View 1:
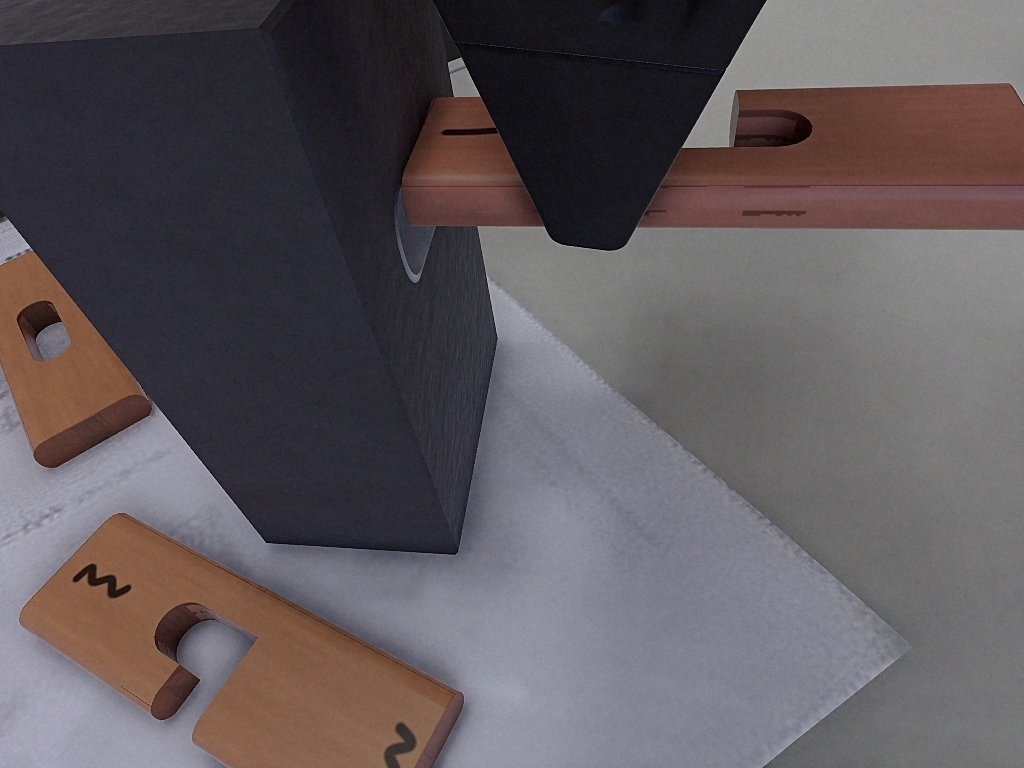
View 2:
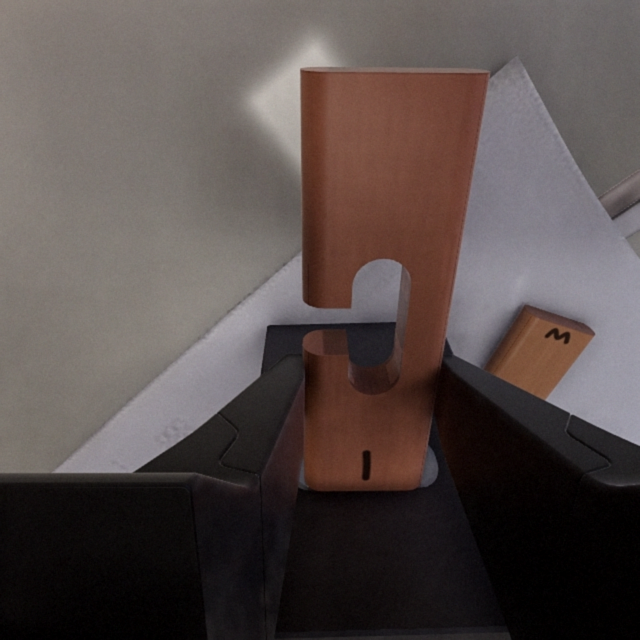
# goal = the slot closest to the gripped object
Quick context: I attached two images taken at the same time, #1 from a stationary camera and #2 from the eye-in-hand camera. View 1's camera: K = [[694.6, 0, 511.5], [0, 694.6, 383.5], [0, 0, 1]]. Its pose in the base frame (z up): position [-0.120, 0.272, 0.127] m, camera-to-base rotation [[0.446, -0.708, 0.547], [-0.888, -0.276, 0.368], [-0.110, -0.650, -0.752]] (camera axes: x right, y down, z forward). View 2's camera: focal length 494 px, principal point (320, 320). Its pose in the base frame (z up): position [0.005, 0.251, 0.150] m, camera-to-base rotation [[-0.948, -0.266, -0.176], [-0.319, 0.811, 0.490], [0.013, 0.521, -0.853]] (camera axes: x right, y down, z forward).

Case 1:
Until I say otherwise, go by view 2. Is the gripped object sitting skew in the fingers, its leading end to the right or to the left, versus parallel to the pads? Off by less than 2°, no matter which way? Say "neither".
neither
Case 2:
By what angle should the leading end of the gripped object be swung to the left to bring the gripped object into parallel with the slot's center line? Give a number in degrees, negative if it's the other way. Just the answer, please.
-2
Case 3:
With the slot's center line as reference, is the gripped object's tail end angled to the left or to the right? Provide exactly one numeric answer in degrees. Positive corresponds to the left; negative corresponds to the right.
-2
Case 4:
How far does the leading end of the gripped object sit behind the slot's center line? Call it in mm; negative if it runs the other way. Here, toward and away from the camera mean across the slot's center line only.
-5.1
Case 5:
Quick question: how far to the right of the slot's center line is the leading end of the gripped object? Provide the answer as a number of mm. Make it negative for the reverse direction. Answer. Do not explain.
0.2
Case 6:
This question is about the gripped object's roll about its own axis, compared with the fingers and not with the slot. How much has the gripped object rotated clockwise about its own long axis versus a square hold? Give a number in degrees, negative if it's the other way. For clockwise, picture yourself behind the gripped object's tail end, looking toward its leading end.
0
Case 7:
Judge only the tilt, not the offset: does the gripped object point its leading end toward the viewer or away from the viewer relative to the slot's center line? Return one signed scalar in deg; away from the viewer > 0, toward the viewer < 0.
-1
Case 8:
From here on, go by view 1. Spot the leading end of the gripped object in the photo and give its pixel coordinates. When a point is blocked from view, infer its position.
(425, 159)
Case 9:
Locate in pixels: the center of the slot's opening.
(426, 187)
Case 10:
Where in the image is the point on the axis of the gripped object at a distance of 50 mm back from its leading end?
(738, 156)
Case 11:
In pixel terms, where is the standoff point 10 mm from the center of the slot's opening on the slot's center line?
(483, 185)
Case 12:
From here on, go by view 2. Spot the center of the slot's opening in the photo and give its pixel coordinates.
(362, 461)
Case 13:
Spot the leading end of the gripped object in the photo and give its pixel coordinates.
(362, 475)
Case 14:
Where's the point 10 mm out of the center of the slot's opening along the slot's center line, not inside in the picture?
(363, 433)
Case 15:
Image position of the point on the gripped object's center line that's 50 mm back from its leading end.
(376, 295)
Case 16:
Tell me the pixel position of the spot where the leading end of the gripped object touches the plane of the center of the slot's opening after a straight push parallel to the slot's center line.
(362, 477)
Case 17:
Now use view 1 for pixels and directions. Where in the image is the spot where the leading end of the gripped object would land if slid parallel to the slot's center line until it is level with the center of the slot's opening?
(420, 159)
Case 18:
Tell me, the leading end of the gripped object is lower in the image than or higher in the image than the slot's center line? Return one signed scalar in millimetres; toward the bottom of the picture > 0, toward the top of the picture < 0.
-4.5
